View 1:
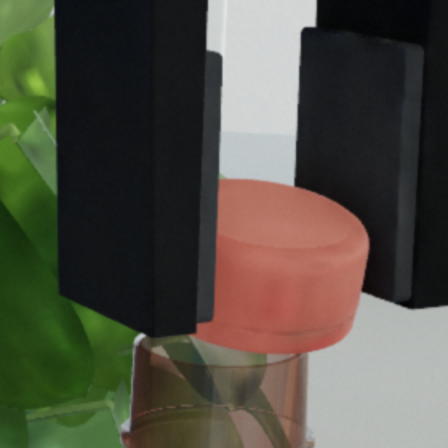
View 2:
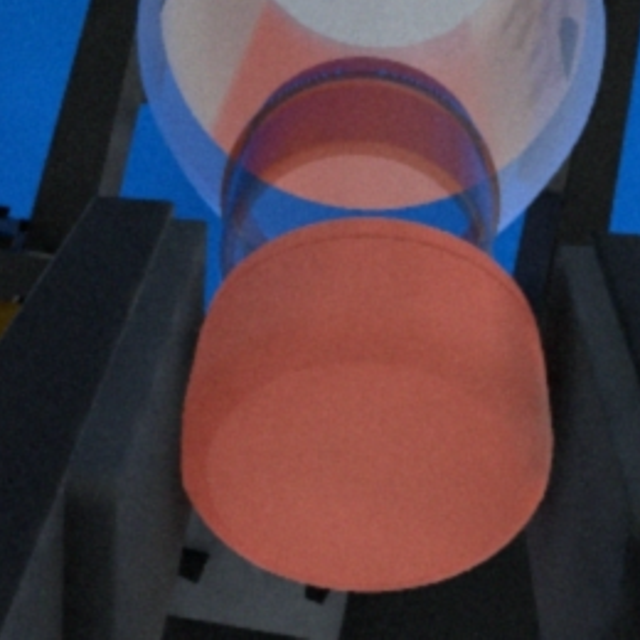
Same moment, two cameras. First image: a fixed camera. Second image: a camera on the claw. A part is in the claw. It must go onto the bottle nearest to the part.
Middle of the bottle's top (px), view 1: (221, 344)
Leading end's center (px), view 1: (250, 309)
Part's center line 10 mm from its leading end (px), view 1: (260, 245)
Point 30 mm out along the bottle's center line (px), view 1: (232, 139)
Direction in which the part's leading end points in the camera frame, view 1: [-0.13, 0.92, 0.37]
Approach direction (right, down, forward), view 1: [-0.04, 0.98, 0.20]
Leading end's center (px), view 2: (371, 347)
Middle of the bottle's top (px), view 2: (356, 268)
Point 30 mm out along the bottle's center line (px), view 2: (344, 472)
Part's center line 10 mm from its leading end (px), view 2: (366, 432)
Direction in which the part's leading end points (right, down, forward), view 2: [-0.01, -0.49, 0.87]
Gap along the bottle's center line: 6.1 mm
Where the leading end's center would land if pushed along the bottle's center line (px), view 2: (372, 311)
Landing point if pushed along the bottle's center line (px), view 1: (248, 350)
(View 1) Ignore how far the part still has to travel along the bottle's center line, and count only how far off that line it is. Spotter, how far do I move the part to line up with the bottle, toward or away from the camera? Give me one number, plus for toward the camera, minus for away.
-2.8 mm
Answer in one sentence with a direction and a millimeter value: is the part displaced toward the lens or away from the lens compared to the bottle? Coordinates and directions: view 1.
It is displaced 2.8 mm toward the lens.
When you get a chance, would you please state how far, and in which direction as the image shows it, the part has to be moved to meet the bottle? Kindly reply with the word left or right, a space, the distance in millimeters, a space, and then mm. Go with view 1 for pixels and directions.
left 3.9 mm
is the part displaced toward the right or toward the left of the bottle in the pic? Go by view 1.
toward the right
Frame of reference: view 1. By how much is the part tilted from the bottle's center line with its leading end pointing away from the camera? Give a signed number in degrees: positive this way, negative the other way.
9.9
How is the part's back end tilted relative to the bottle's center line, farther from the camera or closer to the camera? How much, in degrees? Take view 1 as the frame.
9.9° closer
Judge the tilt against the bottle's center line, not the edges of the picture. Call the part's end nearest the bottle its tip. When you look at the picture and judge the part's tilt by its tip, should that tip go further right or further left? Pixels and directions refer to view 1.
The tip should go further right.
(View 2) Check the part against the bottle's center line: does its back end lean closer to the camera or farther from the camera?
Farther
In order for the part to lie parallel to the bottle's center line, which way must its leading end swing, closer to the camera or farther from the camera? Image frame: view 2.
Farther
